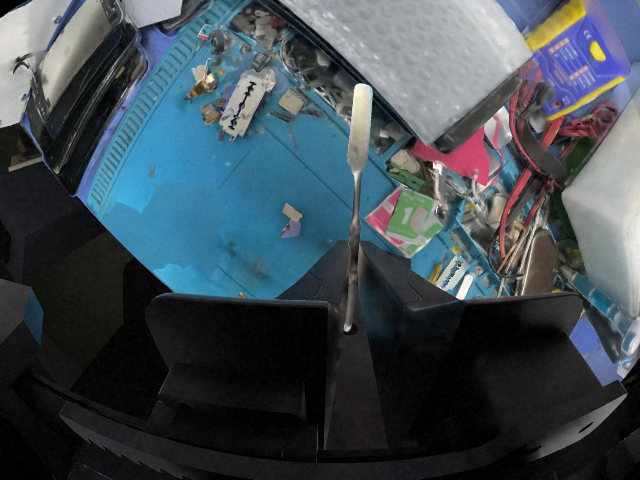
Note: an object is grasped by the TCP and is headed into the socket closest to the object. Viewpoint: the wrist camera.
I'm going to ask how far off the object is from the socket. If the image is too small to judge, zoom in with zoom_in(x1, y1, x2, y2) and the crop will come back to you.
zoom_in(310, 280, 410, 380)
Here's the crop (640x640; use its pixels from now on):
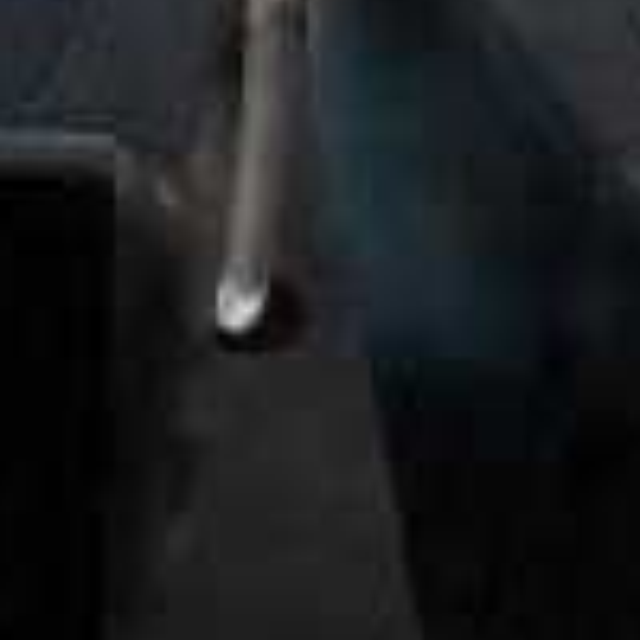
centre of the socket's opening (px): (239, 306)
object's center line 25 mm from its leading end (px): (260, 35)
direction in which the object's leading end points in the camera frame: [-0.01, 0.89, 0.45]
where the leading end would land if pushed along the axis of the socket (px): (230, 323)
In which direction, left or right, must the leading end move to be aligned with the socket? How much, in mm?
right, 0.2 mm
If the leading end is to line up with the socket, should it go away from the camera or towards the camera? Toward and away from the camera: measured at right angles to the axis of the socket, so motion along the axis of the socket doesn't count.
away
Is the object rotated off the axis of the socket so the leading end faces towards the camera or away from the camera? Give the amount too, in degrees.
away, 6°
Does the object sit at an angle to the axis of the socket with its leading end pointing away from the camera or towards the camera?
away
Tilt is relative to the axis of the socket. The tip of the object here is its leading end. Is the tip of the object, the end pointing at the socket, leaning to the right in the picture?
Yes
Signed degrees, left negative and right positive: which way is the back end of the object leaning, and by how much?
-10°
